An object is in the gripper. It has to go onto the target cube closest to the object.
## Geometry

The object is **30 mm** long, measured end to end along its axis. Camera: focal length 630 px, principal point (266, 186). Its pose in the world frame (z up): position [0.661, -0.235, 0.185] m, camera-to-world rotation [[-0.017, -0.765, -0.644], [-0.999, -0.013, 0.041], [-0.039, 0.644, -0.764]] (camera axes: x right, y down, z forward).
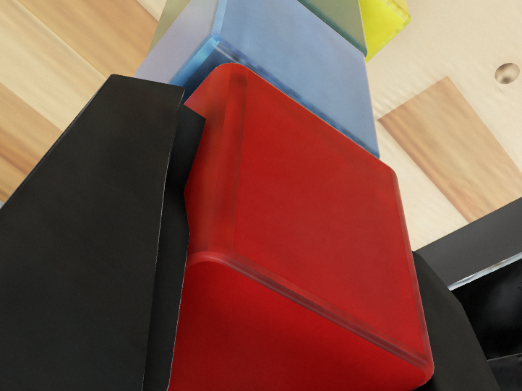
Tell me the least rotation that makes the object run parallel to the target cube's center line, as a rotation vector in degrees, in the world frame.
[-1, 2, 0]
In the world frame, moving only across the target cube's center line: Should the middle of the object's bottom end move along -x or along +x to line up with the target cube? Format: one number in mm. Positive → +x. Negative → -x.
0.5
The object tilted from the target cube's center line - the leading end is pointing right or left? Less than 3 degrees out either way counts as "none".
none
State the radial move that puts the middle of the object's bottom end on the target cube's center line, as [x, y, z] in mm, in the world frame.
[0.5, 2.5, 0.0]
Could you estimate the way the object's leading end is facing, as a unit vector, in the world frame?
[0.03, 0.01, -1.00]
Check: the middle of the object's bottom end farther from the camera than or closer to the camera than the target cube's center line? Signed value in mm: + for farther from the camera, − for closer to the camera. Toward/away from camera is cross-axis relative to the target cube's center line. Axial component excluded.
0.2
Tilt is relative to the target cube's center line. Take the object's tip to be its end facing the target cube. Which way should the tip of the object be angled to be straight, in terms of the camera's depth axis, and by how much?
Away from the camera, 2°
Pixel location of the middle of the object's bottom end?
(252, 184)
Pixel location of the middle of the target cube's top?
(235, 168)
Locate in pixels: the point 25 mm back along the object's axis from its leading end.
(241, 340)
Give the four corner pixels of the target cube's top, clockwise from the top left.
(211, 32), (385, 161), (252, 269), (91, 176)
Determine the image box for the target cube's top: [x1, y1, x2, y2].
[91, 32, 385, 269]
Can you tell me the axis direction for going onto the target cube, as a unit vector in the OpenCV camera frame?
[0.04, -0.64, 0.76]
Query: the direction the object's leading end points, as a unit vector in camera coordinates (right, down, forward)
[0.03, -0.67, 0.75]
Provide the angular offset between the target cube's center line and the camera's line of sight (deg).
39 degrees
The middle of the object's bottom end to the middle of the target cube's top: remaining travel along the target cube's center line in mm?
2.7 mm
